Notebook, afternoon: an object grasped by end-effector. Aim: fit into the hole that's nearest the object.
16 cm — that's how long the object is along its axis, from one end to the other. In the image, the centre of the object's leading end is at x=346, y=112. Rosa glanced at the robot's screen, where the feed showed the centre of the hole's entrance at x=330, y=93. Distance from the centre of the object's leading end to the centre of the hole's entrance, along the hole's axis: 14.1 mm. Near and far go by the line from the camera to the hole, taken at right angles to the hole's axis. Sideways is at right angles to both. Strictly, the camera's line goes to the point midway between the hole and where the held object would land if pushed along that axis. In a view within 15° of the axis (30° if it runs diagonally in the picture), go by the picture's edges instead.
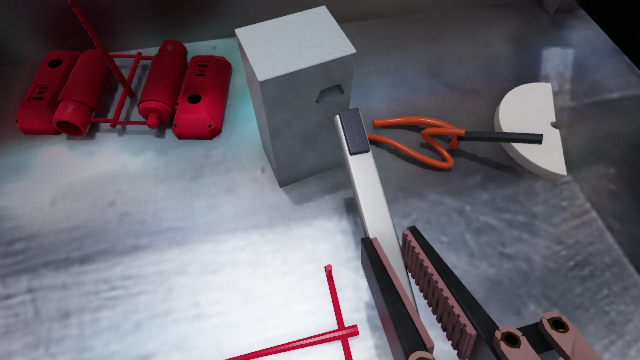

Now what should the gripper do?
Tilt the object's tail end 13° right and 5° towards the camera, pivoting on its leading end. Move the object 2.7 mm left and 5.4 mm towards the camera. Then slide it straight in.
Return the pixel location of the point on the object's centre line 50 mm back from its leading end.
x=369, y=191
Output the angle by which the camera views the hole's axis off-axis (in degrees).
52°
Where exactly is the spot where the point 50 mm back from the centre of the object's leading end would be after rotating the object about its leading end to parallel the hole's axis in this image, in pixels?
x=388, y=181
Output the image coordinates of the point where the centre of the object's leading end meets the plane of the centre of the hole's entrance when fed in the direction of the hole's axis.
x=336, y=95
